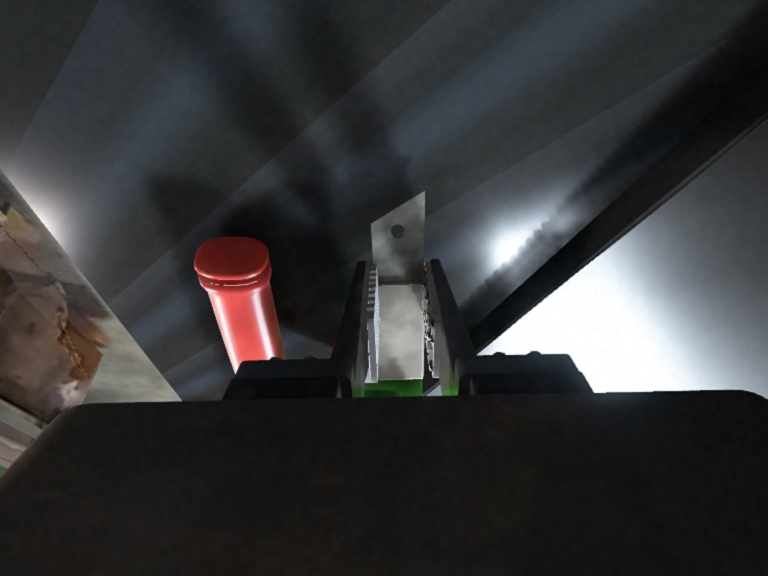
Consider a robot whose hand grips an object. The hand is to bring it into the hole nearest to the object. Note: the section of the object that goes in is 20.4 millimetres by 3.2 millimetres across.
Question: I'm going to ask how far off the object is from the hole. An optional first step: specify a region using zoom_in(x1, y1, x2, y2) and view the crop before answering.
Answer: zoom_in(230, 200, 470, 440)
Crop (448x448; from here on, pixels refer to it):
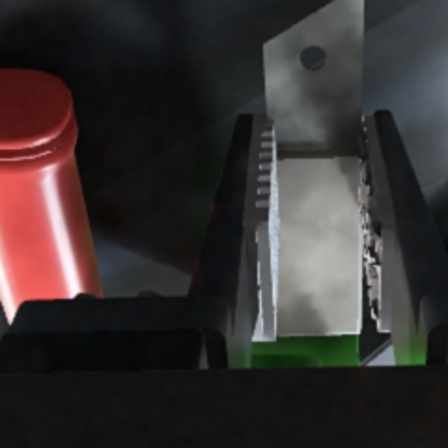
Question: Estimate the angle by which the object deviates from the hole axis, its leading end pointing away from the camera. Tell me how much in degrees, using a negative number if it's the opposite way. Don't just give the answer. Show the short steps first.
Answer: Leading end at (316,335)
50 mm back along its center line: (319,154)
If it were straight, that would be at (351,219)
The difference has a component of 64.4 px farther from the camera
At about 4.26 px/mm, that's 64.4 / 4.26 = 15.1 mm
Its tail end leans asin(15.1 / 50) = 18° that way, so its leading end points closer to the camera
Answer: -18
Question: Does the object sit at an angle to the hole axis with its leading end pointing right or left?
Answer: right
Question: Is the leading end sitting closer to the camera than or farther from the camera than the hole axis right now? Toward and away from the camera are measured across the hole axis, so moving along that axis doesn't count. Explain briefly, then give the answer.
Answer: Leading end at (316,335), hole at (273,366)
Gap along the axis ≈ 8.4 mm
Pushed straight in, it lands at (312,350)
Its miss has a component of 25.2 px farther from the camera
Scale that way ≈ 3.95 px/mm
Offset = 25.2 / 3.95 = 6.4 mm
Answer: farther
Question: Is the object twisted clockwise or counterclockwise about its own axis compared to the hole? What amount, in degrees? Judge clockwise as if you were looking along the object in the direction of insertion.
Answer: 0°
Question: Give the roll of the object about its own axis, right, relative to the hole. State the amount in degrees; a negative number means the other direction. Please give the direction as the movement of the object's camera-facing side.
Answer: 0
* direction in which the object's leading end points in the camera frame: [0.01, 0.83, 0.55]
